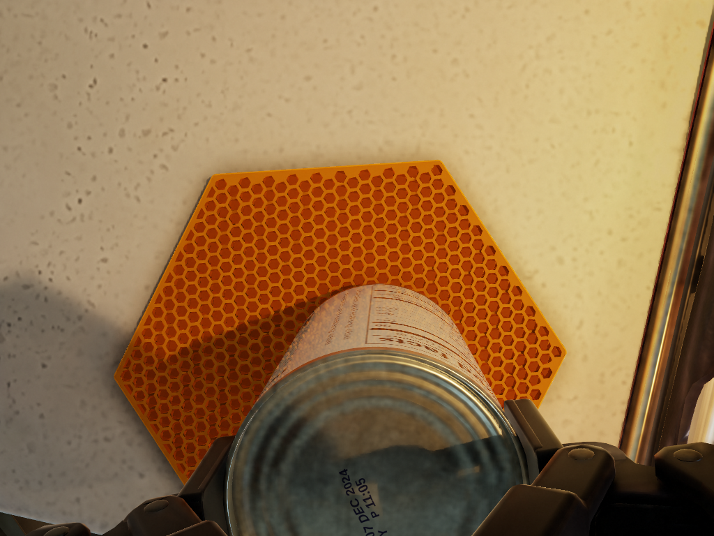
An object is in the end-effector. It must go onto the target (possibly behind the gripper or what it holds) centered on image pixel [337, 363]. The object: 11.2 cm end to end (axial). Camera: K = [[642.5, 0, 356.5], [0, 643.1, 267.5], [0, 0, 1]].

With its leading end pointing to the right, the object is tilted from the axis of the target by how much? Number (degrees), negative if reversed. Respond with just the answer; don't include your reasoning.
1
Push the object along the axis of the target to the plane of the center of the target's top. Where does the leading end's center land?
[378, 368]
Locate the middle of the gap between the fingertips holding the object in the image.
[375, 439]
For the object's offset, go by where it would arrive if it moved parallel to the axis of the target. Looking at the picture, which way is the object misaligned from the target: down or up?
Down
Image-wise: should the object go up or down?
Up
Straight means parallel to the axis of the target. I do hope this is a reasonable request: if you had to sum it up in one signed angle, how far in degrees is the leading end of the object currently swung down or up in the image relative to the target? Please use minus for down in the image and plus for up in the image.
+6°
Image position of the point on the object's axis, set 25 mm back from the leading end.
[378, 390]
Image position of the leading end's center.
[378, 372]
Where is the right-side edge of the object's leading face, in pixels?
[469, 373]
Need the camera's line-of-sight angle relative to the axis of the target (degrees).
10
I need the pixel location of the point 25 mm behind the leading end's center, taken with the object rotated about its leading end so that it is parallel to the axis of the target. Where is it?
[379, 384]
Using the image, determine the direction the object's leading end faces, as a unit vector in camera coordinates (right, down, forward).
[0.04, -0.11, 0.99]
